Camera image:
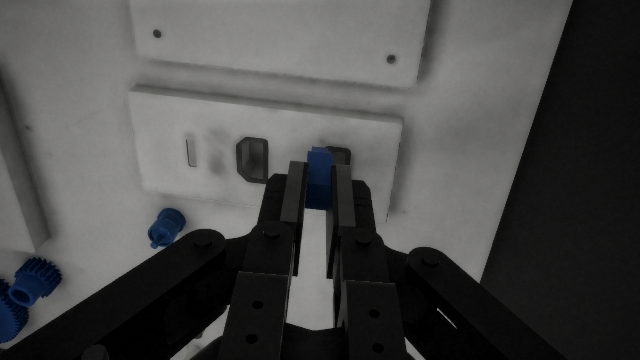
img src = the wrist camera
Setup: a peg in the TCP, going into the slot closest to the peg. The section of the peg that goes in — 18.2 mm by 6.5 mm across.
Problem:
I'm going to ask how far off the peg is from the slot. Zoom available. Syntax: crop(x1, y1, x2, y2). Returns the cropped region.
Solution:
crop(240, 90, 420, 270)
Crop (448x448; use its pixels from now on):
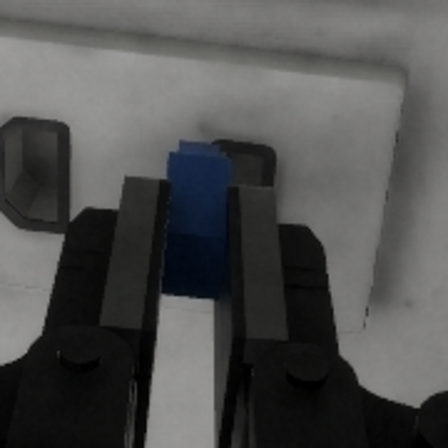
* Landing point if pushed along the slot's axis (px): (205, 156)

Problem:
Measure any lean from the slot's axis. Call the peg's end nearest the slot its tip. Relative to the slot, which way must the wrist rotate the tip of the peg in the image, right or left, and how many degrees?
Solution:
Right, 6 degrees

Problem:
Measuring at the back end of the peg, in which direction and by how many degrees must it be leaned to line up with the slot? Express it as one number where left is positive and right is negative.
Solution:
+6°
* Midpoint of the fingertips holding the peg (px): (193, 262)
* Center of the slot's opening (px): (237, 202)
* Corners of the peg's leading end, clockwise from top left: (178, 139), (219, 143), (207, 247), (168, 244)
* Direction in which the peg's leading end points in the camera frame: [0.00, -0.40, 0.92]
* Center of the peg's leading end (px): (193, 194)

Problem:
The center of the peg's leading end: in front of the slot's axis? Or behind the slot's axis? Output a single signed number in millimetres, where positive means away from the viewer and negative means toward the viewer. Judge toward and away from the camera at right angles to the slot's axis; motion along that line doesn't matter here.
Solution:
-7.1

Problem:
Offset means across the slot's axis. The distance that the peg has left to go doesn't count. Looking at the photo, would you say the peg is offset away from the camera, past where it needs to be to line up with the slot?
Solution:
No
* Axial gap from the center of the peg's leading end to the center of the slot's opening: 12.7 mm
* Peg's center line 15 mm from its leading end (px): (192, 233)
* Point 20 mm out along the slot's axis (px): (221, 267)

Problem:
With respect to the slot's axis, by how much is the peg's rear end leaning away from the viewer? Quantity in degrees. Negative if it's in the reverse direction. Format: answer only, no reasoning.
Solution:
-10
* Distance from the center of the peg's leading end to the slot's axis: 10.2 mm
